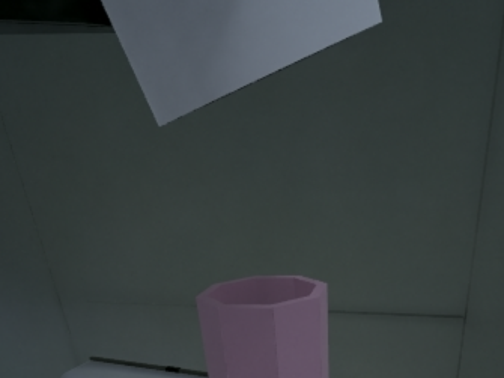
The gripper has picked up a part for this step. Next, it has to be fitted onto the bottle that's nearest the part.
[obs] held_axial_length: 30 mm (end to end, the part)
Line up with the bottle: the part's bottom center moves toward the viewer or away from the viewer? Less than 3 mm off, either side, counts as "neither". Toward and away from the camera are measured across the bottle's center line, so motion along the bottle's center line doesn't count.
away

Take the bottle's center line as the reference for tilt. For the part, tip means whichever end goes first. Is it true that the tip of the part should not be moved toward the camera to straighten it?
No

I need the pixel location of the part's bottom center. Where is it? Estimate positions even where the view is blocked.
(265, 76)

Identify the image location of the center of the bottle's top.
(261, 289)

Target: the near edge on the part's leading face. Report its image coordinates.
(272, 72)

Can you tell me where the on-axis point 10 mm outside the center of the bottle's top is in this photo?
(254, 211)

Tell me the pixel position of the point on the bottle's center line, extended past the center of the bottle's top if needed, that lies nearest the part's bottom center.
(242, 88)

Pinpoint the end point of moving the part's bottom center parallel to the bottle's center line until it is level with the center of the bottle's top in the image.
(282, 304)
